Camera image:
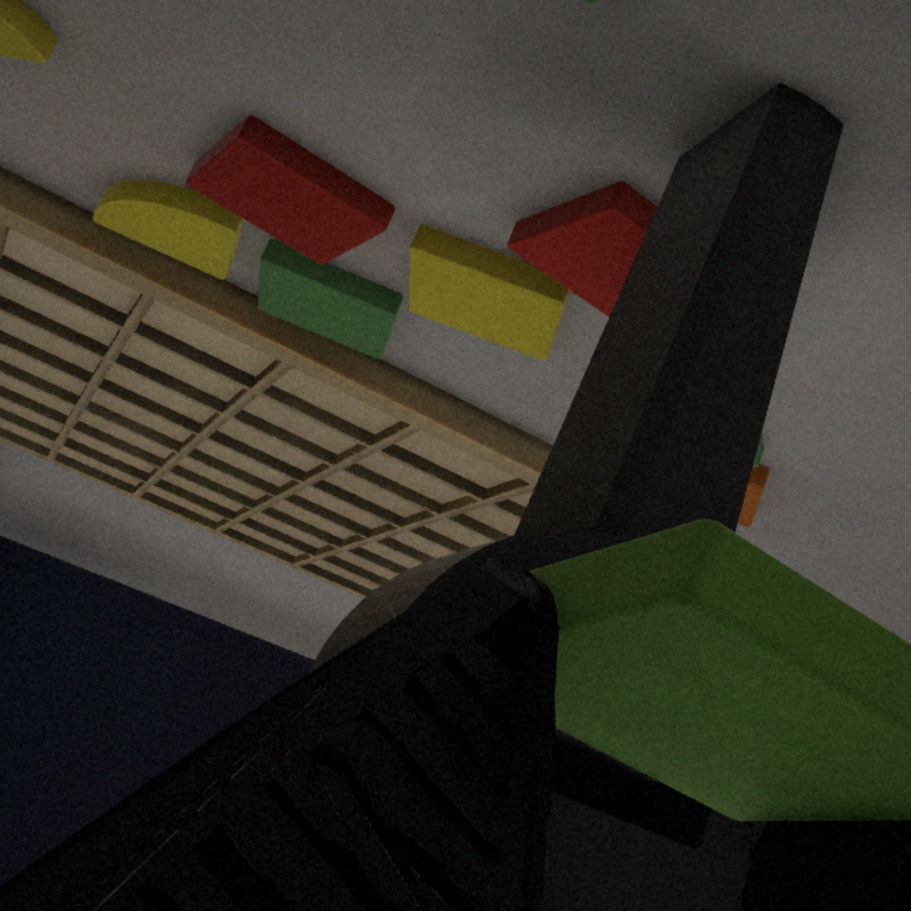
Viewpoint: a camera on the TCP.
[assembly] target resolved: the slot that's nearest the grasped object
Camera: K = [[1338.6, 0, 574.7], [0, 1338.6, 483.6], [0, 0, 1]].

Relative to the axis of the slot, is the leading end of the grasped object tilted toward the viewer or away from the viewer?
toward
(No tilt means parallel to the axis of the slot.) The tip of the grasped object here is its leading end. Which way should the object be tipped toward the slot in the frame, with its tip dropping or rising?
rising
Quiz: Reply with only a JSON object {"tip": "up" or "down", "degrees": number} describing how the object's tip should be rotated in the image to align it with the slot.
{"tip": "up", "degrees": 4.7}
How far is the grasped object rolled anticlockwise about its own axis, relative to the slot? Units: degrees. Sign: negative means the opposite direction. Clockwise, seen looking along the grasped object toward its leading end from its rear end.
-2.8
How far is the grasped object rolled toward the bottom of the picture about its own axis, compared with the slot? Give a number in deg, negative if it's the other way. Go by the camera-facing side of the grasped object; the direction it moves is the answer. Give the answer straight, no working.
-2.8
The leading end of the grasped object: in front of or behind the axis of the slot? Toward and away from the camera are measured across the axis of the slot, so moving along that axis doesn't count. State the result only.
in front
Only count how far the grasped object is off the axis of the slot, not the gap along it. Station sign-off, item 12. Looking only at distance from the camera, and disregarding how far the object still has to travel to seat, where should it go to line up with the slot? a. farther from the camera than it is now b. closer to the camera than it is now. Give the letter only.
a
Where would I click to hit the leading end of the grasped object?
(597, 713)
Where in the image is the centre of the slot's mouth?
(589, 770)
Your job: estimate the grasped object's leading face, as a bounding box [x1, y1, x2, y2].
[419, 593, 753, 823]
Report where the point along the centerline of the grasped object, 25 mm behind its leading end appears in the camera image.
(889, 678)
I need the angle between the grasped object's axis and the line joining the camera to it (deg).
33.8°
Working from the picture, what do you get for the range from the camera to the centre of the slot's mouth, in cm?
12.5 cm
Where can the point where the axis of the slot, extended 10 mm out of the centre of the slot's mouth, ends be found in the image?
(639, 775)
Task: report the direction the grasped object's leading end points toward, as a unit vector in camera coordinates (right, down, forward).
[-0.54, 0.21, 0.82]
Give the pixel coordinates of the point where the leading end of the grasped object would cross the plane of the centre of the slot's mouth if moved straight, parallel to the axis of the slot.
(416, 711)
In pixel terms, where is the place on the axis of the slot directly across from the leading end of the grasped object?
(820, 794)
